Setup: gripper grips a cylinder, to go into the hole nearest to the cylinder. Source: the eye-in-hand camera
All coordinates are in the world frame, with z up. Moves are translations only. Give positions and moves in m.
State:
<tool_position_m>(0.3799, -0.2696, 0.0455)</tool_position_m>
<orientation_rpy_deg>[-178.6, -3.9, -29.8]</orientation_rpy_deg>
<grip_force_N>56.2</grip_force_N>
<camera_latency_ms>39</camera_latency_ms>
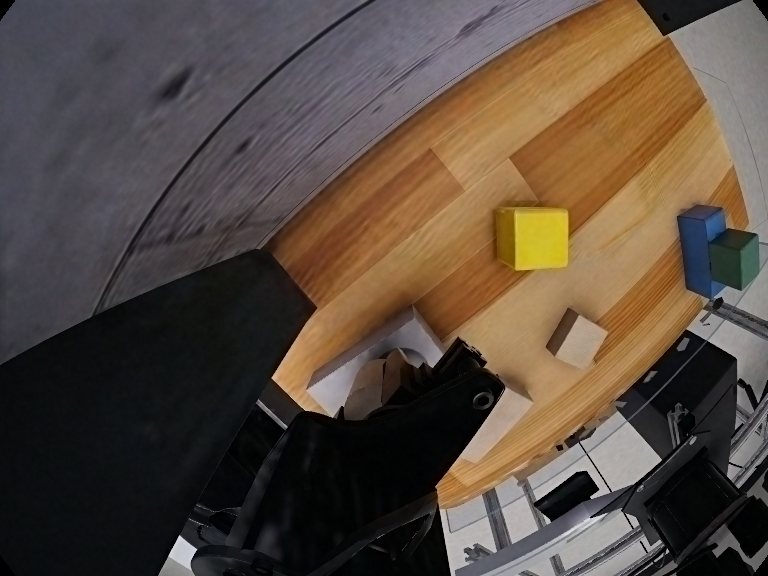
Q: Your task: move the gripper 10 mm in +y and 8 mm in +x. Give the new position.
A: (0.3879, -0.2596, 0.0455)
